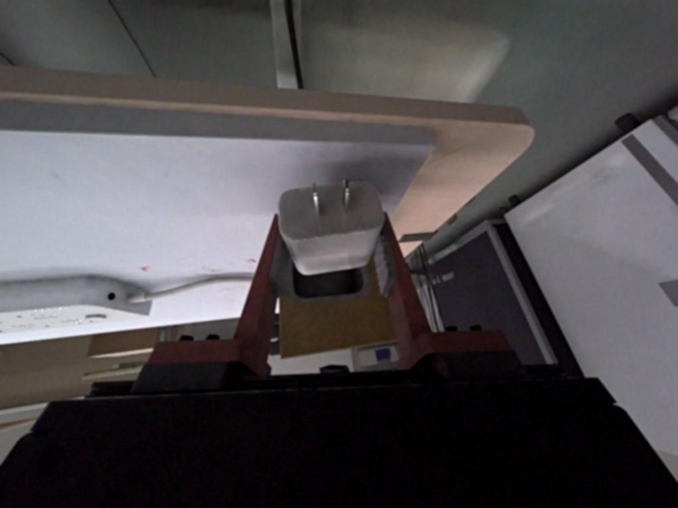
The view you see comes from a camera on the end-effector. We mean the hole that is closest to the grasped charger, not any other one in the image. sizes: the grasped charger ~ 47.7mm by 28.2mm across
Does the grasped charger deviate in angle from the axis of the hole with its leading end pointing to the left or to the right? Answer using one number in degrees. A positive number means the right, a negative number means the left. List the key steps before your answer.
Leading end at (331,252)
50 mm back along its center line: (330,205)
If it were straight, that would be at (348,207)
The difference has a component of 17.5 px to the left
At about 2.23 px/mm, that's 17.5 / 2.23 = 7.8 mm
Its tail end leans asin(7.8 / 50) = 9° that way, so its leading end points to the right
=> 9
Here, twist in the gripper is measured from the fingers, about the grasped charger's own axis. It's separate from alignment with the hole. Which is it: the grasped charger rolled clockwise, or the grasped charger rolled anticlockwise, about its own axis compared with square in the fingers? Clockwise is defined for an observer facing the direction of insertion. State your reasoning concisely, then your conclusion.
Across its leading end, its midline runs from (296,257) to (366,247)
Square in the fingers, that would run from (296,252) to (367,251)
So it's rolled about 8° anticlockwise
=> Anticlockwise
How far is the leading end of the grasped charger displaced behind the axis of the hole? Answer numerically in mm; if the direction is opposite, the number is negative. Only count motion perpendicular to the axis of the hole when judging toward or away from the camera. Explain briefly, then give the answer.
Leading end at (331,252), hole at (328,274)
Gap along the axis ≈ 21.7 mm
Pushed straight in, it lands at (327,263)
Its miss has a component of 9.5 px away from the viewer
Scale that way ≈ 1.26 px/mm
Offset = 9.5 / 1.26 = 7.5 mm
=> 7.5
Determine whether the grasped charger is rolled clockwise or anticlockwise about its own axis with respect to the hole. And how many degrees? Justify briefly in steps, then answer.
Across its leading end, its midline runs from (296,257) to (366,247)
Matched to the hole, that would run from (296,256) to (366,247)
So it's rolled about 1° anticlockwise
=> 1 deg anticlockwise
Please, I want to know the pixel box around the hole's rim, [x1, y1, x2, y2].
[292, 253, 362, 298]
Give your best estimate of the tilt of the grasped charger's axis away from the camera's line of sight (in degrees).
25
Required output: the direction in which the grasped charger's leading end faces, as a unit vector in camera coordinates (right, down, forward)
[-0.02, 0.41, 0.91]
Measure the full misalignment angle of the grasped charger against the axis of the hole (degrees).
10
